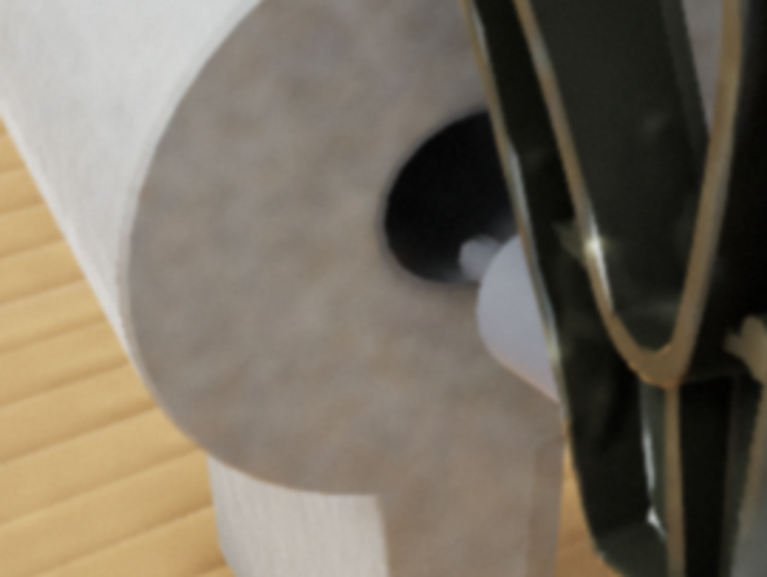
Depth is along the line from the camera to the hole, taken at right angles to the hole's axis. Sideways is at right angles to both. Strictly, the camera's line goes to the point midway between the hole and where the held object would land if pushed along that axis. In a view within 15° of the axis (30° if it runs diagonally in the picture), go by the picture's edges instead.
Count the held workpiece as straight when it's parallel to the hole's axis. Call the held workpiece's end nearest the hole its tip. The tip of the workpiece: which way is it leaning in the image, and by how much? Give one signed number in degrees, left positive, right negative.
11°

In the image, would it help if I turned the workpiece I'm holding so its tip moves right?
Yes

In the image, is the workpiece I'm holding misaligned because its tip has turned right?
No

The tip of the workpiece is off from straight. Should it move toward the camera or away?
toward

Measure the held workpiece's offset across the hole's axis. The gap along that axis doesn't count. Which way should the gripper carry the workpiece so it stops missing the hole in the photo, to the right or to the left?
It should carry it to the right.

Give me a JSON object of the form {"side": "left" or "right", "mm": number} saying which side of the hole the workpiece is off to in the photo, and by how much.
{"side": "left", "mm": 2.3}

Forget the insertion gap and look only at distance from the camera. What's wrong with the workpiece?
Too far from the camera.
